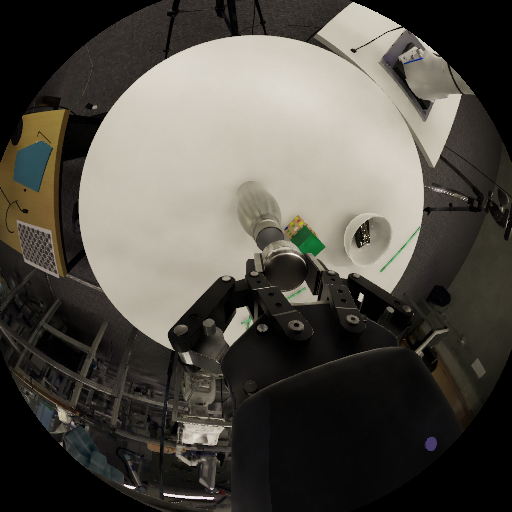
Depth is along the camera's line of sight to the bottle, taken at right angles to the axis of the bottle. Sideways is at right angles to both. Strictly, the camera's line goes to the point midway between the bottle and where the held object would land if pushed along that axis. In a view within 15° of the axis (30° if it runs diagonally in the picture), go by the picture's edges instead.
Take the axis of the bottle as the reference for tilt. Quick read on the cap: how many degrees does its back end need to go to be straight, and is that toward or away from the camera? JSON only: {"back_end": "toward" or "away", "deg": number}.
{"back_end": "away", "deg": 9}

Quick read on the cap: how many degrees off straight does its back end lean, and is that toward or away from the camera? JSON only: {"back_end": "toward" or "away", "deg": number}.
{"back_end": "toward", "deg": 9}

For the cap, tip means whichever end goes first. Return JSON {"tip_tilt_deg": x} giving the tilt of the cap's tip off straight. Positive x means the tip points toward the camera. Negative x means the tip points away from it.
{"tip_tilt_deg": -9}
